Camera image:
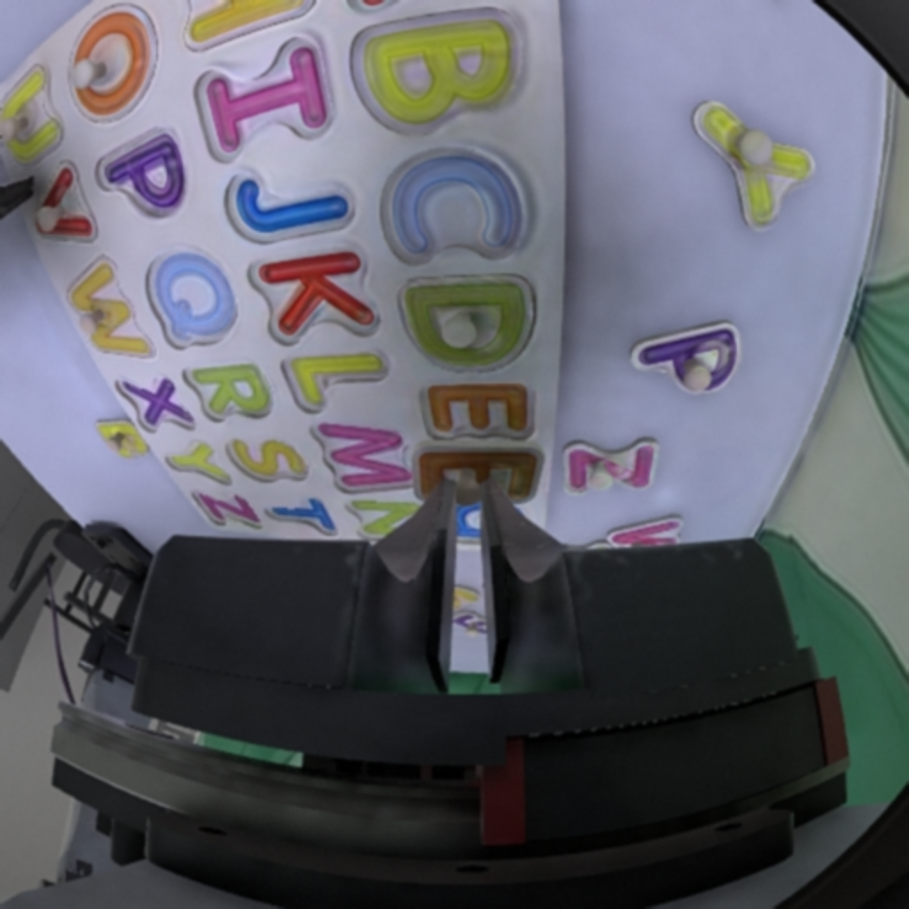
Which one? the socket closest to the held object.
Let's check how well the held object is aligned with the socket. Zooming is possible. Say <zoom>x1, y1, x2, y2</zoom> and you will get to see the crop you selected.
<zoom>380, 320, 640, 580</zoom>
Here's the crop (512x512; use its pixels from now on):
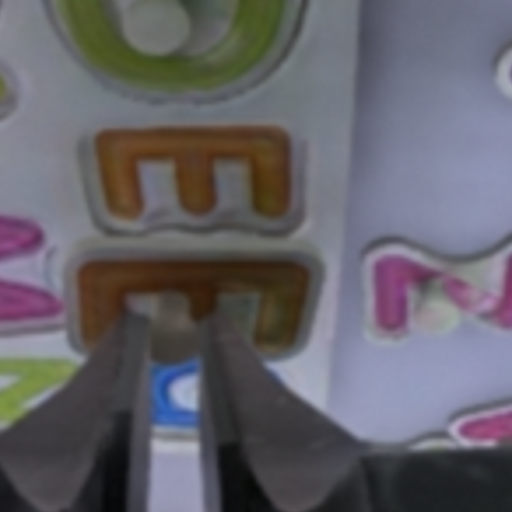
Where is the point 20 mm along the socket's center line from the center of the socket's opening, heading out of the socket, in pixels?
[185, 254]
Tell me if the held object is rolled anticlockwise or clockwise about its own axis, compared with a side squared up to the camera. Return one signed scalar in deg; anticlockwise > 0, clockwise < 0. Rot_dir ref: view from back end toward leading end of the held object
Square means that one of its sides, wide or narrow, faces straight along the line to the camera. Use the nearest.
-4
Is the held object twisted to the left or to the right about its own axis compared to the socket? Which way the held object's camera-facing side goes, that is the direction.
Right
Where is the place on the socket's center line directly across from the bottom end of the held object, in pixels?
[180, 298]
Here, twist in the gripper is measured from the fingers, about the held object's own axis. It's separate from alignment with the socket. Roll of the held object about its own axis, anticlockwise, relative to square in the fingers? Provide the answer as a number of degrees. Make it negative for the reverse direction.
-2
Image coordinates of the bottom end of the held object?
[191, 297]
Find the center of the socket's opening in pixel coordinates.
[193, 184]
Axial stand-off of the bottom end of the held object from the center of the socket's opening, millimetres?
31.1 mm
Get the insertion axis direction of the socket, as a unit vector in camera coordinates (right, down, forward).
[0.11, -0.73, 0.68]
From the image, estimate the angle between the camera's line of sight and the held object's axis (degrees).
49
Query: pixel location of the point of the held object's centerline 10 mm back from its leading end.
[192, 341]
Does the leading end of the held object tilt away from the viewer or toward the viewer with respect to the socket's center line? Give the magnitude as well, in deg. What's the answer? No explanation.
1 degree away
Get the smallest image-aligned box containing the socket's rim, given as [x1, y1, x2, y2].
[76, 121, 306, 240]
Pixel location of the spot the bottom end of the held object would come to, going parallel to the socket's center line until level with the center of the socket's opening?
[202, 182]
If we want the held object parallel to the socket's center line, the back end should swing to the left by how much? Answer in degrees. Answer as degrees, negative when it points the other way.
6
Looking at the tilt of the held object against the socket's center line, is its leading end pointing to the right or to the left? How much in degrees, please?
6 degrees left
